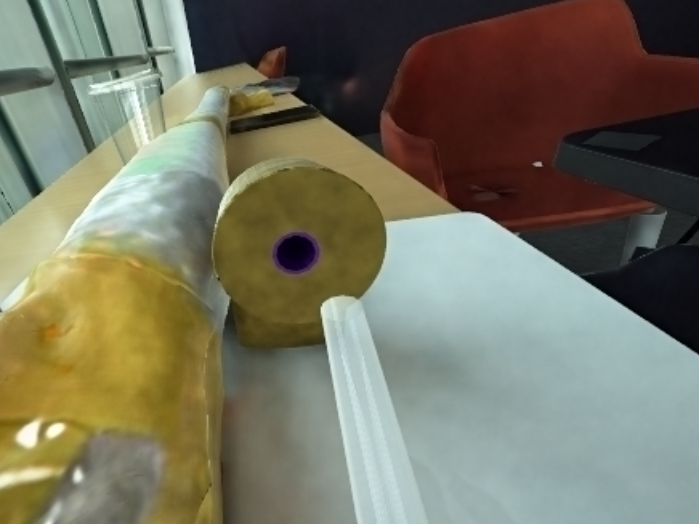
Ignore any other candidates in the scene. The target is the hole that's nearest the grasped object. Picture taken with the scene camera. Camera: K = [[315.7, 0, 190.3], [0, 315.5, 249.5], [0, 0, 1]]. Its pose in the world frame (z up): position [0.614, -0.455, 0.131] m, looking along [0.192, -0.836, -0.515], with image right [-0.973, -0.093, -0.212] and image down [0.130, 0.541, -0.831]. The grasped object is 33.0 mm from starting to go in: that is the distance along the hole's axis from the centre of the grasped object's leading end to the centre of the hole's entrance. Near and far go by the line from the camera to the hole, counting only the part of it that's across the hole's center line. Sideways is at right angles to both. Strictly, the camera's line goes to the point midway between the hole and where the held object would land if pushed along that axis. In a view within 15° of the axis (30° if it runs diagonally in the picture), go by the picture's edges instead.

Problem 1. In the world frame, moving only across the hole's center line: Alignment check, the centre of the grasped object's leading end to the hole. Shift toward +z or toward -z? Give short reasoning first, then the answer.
Move to the right ≈ -2.8 mm, along [-0.94, -0.07, 0.34]
Move further from the camera ≈ 3.2 mm, along [-0.34, 0.19, -0.92]
z: -2.8 × 0.34 + 3.2 × -0.92 = -3.9 mm
So: -z
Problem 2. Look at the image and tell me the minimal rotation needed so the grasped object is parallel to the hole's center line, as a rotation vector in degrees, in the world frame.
[17, -1, 6]
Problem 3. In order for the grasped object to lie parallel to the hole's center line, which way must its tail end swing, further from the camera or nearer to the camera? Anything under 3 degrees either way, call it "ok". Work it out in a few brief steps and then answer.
If it were straight, the grasped object would be seen about 35° from end-on
It's seen about 50° from end-on
Its tail end leans 50 - 35 = 15° further from the camera, so its leading end points nearer to the camera
So: Nearer
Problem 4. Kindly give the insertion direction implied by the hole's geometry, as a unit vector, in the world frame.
[0.00, -0.98, -0.20]
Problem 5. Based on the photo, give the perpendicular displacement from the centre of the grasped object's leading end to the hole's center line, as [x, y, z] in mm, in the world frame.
[1.5, 0.8, -3.9]
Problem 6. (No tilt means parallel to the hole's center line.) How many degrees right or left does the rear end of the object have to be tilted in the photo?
12° right.
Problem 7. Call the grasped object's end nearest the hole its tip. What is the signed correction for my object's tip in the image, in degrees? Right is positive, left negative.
-12°
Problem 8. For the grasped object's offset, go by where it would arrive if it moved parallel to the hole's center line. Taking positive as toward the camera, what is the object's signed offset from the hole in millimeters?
+3.2 mm
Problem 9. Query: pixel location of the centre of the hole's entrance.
(295,253)
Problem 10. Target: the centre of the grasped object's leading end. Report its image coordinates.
(341,308)
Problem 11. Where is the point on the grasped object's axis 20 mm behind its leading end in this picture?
(376,456)
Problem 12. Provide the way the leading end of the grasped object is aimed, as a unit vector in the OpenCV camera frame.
[0.18, -0.63, 0.76]
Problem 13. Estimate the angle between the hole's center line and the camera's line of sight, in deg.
24 degrees
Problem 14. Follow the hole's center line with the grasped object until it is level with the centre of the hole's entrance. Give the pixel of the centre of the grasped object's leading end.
(300,238)
